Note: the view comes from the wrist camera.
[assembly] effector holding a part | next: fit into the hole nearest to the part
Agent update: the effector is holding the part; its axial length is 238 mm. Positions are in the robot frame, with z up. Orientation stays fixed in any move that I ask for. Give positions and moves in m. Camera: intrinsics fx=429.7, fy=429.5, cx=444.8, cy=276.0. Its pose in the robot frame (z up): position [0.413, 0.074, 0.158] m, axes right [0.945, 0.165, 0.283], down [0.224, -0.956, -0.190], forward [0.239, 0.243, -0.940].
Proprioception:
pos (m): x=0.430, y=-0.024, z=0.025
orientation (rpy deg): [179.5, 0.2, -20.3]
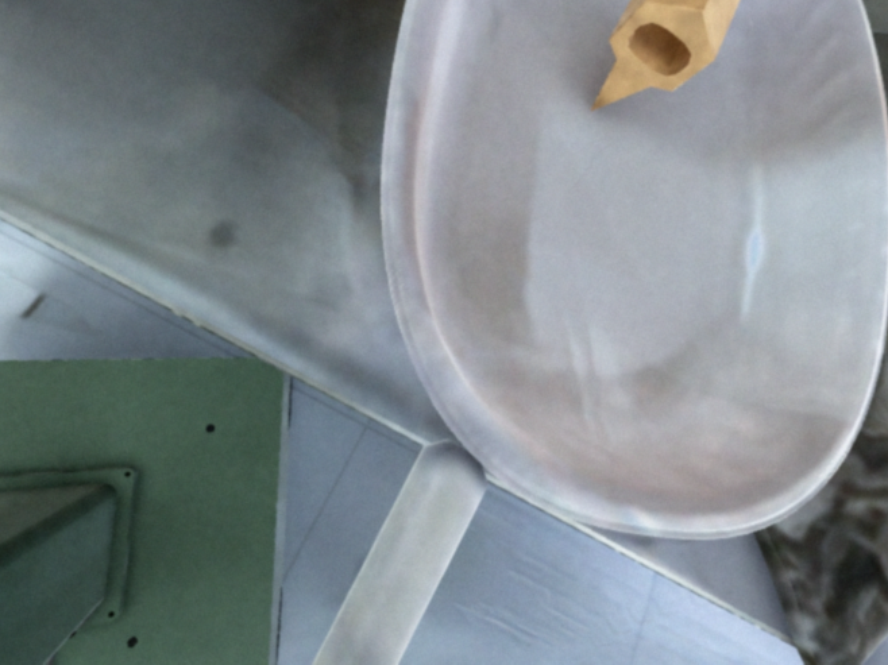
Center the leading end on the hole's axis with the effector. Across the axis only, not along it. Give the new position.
x=0.427, y=-0.023, z=0.032

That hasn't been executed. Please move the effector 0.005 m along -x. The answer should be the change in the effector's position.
x=-0.005, y=0.000, z=0.000

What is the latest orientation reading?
[179.5, 0.2, -20.3]
